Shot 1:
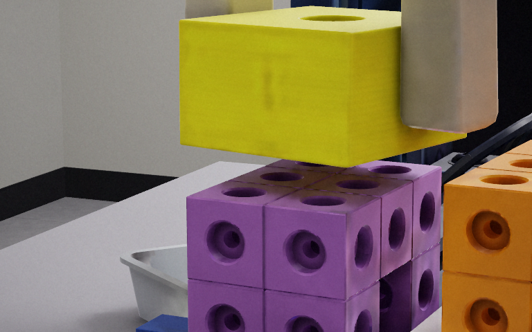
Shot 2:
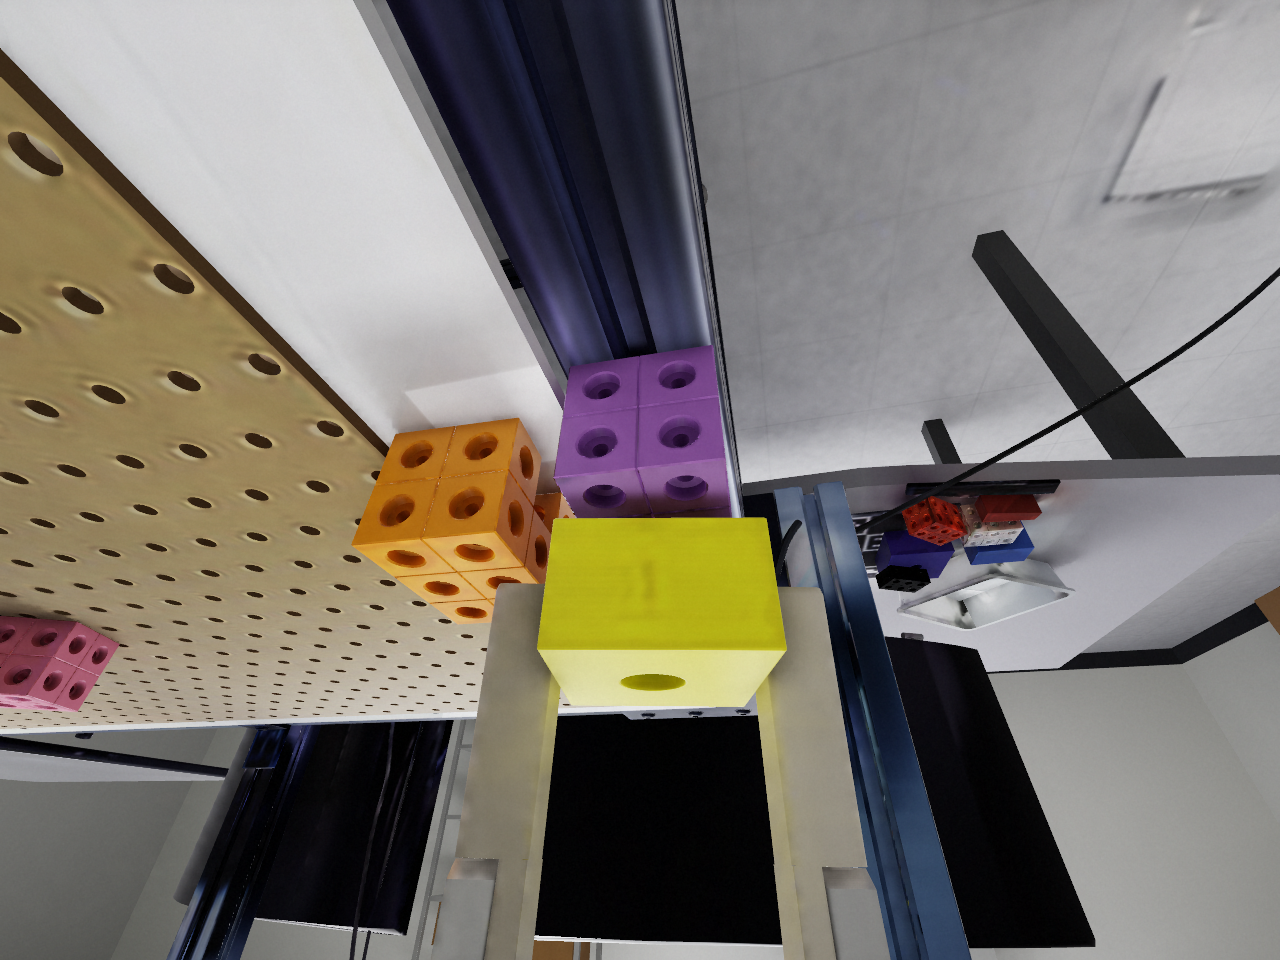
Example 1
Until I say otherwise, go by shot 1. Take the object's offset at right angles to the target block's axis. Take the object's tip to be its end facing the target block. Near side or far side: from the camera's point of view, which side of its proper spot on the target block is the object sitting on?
Far side
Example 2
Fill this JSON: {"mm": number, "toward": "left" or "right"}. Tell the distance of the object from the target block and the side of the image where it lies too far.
{"mm": 1.4, "toward": "right"}
